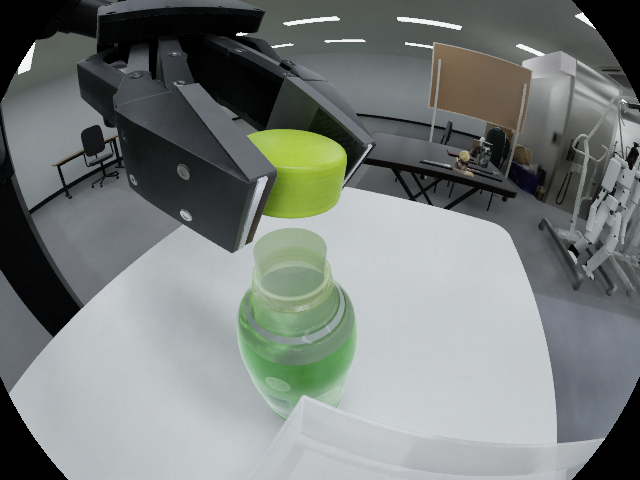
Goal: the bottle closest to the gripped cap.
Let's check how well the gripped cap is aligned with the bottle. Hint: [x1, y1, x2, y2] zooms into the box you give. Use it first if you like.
[180, 100, 400, 320]
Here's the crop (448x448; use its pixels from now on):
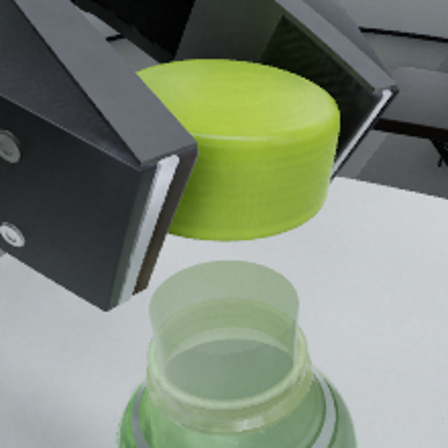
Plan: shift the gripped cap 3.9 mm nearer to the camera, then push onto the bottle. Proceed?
Not yet. That move goes the wrong way. Swing the gripped cap's upper end 6 degrees to the left and 7 degrees further from the camera, pivoting on its leading end. Move the gripped cap 3.9 mm further from the camera. Then guide it straight on.
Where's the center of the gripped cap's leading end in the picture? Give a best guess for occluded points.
(218, 174)
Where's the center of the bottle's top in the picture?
(223, 301)
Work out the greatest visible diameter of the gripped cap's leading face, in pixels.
220
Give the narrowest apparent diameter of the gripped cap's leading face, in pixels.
113
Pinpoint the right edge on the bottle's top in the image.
(298, 296)
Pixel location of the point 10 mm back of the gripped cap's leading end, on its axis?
(223, 106)
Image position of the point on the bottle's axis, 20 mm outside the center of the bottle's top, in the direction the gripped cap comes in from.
(216, 193)
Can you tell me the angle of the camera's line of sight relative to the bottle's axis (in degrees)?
52
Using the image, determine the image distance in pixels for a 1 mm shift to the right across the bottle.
5.9
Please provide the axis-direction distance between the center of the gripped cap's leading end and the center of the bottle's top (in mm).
24.7
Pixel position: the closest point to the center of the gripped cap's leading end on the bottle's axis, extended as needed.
(215, 164)
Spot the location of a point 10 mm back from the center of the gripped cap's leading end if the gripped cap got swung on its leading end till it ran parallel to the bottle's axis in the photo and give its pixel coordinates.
(215, 103)
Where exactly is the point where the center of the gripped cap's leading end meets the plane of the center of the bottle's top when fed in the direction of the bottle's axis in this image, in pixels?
(226, 315)
